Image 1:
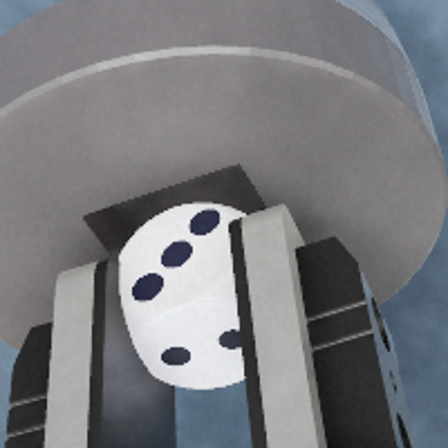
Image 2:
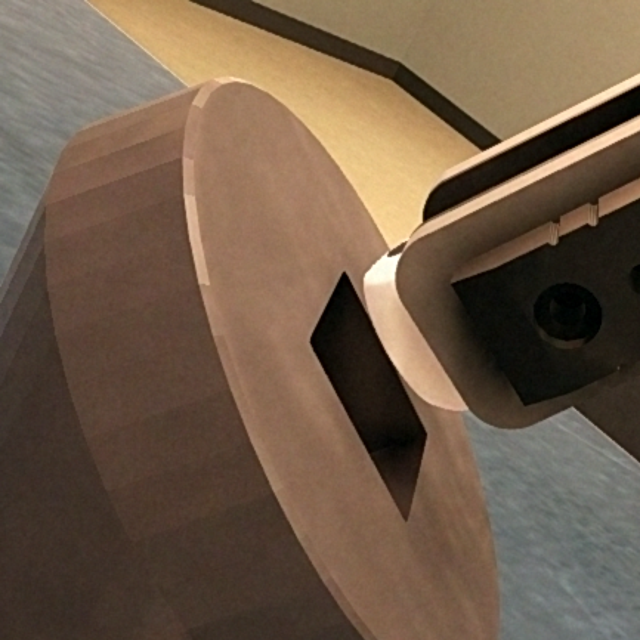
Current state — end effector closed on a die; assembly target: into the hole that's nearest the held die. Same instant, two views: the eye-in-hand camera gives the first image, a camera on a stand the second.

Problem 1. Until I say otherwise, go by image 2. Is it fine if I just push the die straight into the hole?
Not yet. Tilt the die's rear end 6 deg down in the image and 3 deg farther from the camera, pivoting on its leading end. Move the die 4 mm down in the image. Then slide it straight in.
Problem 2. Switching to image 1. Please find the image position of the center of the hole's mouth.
(191, 236)
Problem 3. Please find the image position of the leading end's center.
(200, 246)
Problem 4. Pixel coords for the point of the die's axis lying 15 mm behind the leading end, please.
(204, 338)
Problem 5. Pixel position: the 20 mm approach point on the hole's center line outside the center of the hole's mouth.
(205, 365)
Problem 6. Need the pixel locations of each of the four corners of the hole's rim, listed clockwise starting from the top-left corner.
(80, 216), (239, 162), (295, 256), (148, 303)
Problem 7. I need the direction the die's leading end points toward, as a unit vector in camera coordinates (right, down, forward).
[-0.05, -0.61, 0.79]
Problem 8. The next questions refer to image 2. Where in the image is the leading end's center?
(404, 339)
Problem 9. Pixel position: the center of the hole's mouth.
(374, 392)
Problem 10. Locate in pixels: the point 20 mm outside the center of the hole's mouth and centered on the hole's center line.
(544, 333)
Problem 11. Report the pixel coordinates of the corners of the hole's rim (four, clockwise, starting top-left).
(344, 268), (427, 434), (406, 525), (308, 341)
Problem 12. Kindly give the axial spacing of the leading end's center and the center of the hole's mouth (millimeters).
5 mm
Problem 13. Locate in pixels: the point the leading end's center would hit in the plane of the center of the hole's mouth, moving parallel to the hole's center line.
(361, 354)
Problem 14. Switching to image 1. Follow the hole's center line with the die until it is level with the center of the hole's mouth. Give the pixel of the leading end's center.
(196, 215)
